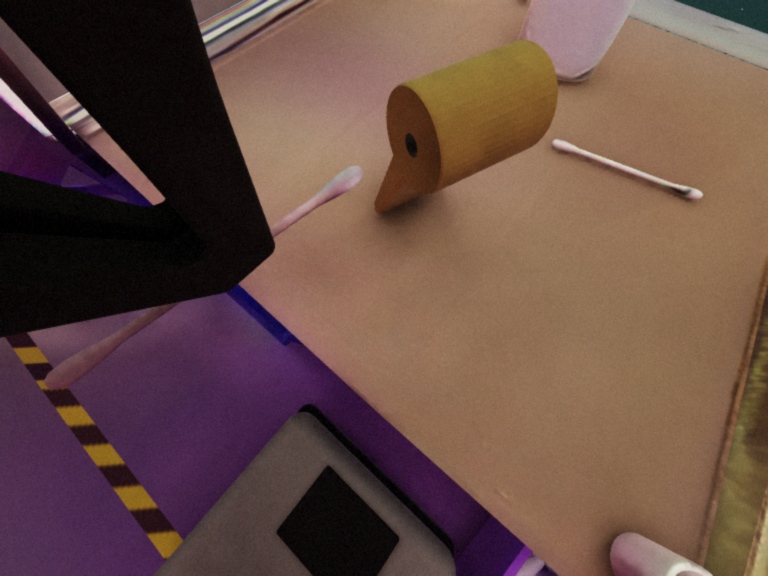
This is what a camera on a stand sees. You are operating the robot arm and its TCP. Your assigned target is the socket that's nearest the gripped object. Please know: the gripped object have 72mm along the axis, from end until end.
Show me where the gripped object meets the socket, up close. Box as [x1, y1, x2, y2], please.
[230, 80, 520, 370]
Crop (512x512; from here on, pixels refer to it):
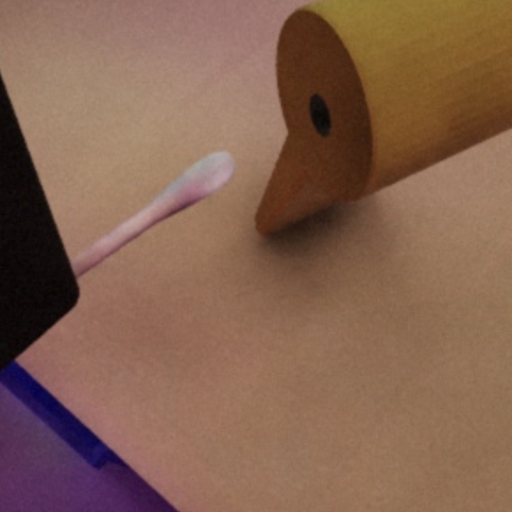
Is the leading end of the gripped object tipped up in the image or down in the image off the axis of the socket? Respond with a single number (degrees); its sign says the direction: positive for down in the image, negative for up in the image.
-10
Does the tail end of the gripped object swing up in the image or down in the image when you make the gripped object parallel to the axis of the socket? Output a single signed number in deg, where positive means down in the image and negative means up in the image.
-10
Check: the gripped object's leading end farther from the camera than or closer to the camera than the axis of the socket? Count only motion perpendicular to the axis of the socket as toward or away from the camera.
Closer
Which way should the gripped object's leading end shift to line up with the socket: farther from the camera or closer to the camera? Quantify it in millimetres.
Farther, 9 mm
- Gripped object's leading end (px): (233, 158)
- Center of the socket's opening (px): (320, 115)
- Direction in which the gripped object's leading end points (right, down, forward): [0.77, -0.61, 0.16]
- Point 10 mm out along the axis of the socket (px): (261, 140)
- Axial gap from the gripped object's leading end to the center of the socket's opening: 18 mm
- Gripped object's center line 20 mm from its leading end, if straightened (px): (86, 221)
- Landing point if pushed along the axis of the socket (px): (349, 108)
